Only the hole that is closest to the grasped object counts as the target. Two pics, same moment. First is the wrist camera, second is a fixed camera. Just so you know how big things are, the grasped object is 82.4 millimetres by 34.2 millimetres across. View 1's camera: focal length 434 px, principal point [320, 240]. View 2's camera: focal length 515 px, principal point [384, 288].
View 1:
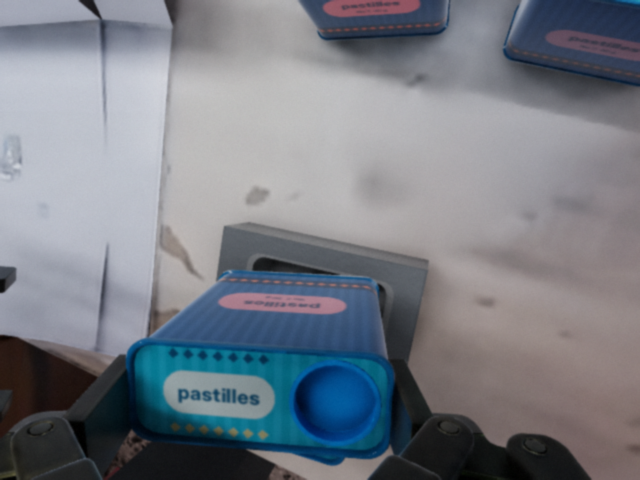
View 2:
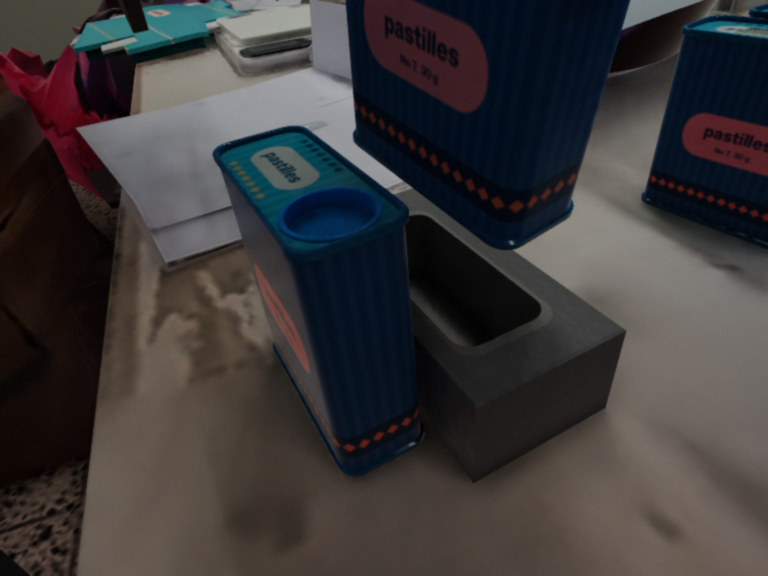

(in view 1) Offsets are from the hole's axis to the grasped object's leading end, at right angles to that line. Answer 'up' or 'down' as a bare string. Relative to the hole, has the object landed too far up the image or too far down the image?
up

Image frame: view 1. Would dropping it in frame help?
Yes

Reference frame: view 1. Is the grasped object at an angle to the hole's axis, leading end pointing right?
No

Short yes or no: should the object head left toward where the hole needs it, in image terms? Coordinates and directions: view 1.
Yes

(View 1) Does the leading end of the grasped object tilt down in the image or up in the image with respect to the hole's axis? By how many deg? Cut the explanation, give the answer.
3.5° up

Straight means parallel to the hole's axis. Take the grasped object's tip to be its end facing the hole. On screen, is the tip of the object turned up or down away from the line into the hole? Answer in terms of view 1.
up

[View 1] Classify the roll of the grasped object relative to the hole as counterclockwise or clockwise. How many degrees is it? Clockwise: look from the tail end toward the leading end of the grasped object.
7.9° counterclockwise

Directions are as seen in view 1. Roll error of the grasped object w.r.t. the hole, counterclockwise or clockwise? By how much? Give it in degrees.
7.9° counterclockwise

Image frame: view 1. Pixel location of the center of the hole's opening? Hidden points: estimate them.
[314, 298]

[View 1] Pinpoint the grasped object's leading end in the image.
[297, 305]

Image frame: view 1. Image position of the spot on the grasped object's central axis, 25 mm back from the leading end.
[290, 322]

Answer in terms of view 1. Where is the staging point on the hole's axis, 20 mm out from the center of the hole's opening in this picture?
[304, 306]

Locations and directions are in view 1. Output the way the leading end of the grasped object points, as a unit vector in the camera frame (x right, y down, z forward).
[0.08, -0.16, 0.98]

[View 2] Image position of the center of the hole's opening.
[438, 269]

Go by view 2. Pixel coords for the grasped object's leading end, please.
[452, 171]

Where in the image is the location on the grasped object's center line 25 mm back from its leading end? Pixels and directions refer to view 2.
[458, 103]

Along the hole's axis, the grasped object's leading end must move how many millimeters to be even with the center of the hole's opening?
40 mm

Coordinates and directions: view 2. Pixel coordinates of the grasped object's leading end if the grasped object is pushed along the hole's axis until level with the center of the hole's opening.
[453, 265]

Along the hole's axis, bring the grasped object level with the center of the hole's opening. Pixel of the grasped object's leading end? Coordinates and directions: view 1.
[317, 288]
